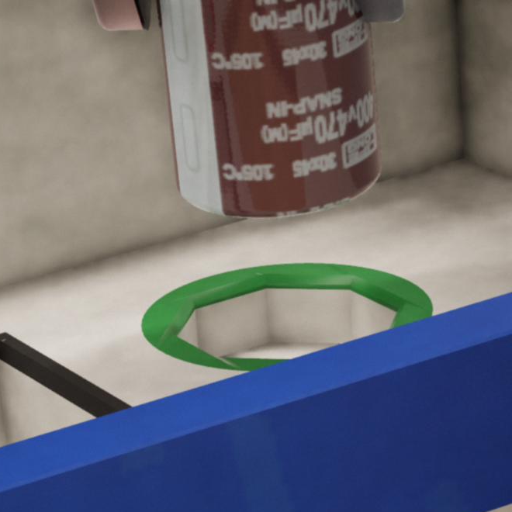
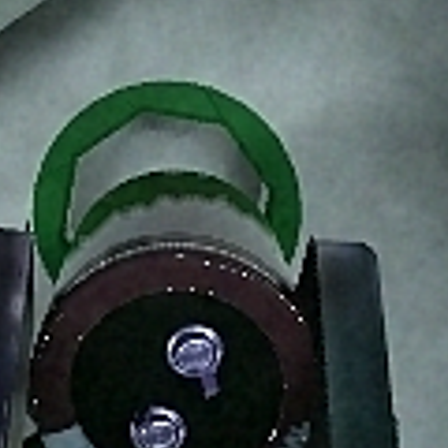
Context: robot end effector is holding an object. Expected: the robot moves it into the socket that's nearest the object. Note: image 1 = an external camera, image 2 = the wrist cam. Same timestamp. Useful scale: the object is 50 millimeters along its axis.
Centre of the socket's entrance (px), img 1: (286, 315)
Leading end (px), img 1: (279, 182)
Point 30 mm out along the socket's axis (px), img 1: (273, 127)
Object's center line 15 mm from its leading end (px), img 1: (270, 87)
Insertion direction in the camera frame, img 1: [0.09, 0.93, 0.35]
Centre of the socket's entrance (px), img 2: (166, 215)
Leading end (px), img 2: (174, 271)
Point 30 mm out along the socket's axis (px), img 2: (171, 256)
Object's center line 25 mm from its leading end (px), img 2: (175, 328)
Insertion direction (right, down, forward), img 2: [-0.01, -0.03, 1.00]
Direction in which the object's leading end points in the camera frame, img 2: [0.02, -0.06, 1.00]
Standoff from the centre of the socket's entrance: 22.6 mm
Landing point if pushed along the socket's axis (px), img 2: (170, 238)
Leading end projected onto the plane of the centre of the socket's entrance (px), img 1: (289, 324)

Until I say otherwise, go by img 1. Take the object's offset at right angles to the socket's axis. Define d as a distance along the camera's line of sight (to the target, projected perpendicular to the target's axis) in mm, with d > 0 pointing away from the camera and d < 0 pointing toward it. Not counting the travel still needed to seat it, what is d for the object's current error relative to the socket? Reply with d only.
-4.0

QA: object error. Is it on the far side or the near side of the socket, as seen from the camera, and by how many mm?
Near side, 4.0 mm

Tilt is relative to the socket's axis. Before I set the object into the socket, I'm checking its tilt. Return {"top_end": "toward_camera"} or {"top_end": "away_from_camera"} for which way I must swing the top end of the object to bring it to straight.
{"top_end": "away_from_camera"}

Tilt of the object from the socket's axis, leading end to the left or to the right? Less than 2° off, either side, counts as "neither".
neither

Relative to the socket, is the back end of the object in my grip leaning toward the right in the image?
No

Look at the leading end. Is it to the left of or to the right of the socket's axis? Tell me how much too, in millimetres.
0.4 mm right

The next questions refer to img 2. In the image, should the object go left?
Yes

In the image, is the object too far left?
No

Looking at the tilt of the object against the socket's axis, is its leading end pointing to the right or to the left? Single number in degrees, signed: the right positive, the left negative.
1
